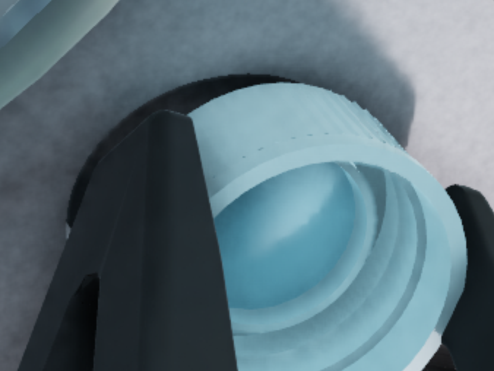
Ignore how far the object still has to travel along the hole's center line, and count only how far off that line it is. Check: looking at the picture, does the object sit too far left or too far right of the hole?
Too far right

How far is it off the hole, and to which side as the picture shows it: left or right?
3.3 mm to the right

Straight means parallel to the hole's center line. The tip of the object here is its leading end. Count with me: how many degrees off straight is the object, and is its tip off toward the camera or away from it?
6 degrees, away from the camera.

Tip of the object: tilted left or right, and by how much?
Left by 4°

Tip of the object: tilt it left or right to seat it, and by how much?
Right by 4°

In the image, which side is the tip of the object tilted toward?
Left
